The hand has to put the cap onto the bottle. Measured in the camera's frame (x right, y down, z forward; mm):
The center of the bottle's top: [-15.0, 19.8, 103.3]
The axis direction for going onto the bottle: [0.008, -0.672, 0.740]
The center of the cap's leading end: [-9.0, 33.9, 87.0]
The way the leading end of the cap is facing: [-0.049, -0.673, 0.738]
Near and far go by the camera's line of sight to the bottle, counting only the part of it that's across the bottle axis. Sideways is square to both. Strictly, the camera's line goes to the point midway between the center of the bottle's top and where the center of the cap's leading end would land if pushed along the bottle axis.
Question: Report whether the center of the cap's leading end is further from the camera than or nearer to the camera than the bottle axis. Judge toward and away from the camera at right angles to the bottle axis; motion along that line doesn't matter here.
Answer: nearer
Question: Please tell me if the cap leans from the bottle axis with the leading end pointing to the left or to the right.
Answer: left
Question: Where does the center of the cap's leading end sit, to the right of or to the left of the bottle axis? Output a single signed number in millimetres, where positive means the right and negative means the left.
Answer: 6.1
